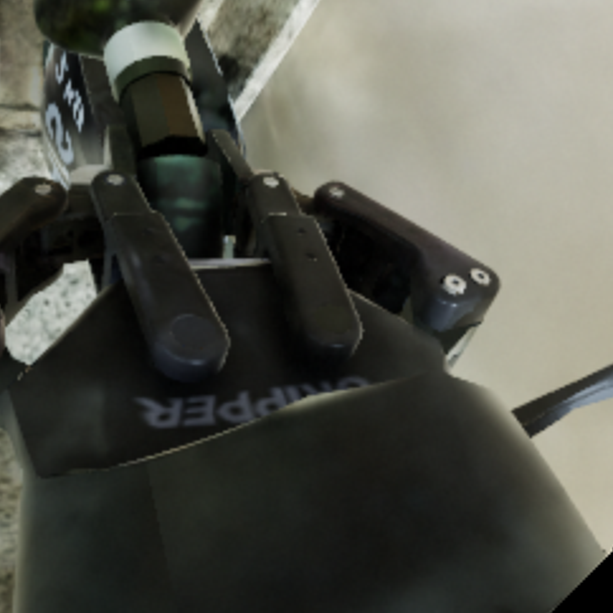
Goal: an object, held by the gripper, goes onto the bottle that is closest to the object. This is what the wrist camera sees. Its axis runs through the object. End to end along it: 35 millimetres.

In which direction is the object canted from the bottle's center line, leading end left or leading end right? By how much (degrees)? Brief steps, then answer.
Leading end at (173, 170)
20 mm back along its center line: (174, 231)
If it were straight, that would be at (186, 225)
The difference has a component of 13.3 px left
At about 3.27 px/mm, that's 13.3 / 3.27 = 4.1 mm
Its rear end leans asin(4.1 / 20) = 12° that way, so its leading end points right
So: Right, 12°
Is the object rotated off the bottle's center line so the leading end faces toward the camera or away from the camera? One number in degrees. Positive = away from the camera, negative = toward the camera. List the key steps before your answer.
If it were straight, the object would be seen about 60° from end-on
It's seen about 74° from end-on
Its rear end leans 74 - 60 = 14° away from the camera, so its leading end points toward the camera
So: -14
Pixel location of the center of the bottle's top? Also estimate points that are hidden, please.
(171, 157)
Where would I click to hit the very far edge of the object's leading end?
(178, 182)
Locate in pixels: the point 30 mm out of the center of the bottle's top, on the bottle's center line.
(190, 240)
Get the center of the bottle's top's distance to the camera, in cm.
15.9 cm
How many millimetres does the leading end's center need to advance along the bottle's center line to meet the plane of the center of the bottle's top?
4.8 mm
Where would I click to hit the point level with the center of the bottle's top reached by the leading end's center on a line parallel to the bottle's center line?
(170, 157)
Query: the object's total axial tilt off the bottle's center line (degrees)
18°
